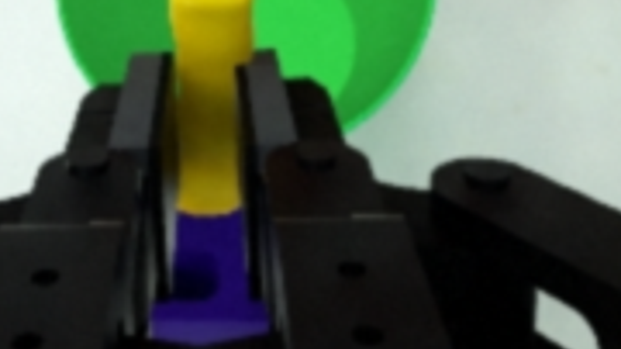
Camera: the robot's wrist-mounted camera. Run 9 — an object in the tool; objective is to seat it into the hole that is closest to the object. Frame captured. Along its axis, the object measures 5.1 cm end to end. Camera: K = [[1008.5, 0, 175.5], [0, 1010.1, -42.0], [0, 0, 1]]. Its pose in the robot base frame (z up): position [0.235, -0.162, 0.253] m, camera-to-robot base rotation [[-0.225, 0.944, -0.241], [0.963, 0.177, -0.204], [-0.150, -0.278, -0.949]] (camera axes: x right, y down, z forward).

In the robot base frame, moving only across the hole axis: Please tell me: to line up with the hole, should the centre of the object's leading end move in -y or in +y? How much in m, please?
0.003 m -y

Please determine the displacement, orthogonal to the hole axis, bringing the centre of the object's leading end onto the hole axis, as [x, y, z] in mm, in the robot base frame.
[2.3, -3.5, 1.5]

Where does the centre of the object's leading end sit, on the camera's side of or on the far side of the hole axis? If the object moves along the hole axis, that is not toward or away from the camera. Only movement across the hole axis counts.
Far side

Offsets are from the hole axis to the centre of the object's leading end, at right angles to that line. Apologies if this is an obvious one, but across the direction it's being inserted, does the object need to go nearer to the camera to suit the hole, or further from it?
nearer

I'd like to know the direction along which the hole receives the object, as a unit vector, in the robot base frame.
[0.54, 0.00, -0.84]

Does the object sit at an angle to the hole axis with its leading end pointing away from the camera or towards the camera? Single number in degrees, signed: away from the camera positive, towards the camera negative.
-1.2

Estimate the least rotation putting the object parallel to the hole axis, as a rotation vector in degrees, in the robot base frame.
[-1, 1, 0]

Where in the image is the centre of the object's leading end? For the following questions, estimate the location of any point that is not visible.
(207, 196)

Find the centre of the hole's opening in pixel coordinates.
(184, 275)

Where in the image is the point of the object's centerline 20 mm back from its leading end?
(208, 122)

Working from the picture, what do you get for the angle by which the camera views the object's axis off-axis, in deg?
35.8

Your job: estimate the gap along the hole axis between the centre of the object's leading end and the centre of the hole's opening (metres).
0.023

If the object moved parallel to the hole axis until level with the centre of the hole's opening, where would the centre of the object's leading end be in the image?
(205, 267)

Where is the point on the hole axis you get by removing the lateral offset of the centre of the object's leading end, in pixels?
(184, 204)

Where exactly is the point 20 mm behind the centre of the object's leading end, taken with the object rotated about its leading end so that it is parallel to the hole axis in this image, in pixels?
(209, 124)
